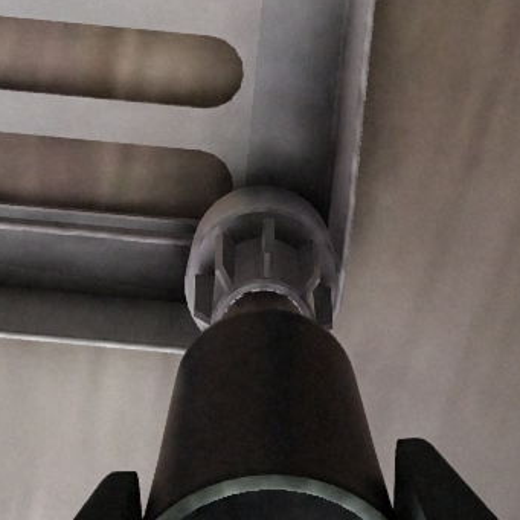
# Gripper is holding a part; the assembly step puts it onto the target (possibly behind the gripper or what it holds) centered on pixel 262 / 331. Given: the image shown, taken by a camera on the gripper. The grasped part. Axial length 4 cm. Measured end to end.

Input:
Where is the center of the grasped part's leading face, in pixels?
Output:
(265, 386)
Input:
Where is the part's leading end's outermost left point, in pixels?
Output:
(175, 388)
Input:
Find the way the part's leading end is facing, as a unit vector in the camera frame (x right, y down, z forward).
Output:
[-0.01, -0.22, 0.98]
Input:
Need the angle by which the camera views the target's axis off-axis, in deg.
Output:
18°
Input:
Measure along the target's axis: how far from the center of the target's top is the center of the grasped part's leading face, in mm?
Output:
8.2 mm
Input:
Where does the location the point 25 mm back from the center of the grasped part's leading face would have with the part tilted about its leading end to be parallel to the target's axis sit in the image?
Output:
(267, 477)
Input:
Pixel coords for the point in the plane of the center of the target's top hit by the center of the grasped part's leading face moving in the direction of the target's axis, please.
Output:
(264, 363)
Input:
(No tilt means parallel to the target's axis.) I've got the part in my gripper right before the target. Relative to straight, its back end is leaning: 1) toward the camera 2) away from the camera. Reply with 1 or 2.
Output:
2
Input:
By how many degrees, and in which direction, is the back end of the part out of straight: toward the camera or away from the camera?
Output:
8°, away from the camera
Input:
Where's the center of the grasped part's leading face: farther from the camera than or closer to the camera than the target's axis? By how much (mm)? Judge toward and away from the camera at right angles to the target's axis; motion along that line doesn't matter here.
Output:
Farther, 4.3 mm
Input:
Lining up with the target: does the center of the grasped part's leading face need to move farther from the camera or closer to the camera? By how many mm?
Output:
Closer, 4.3 mm
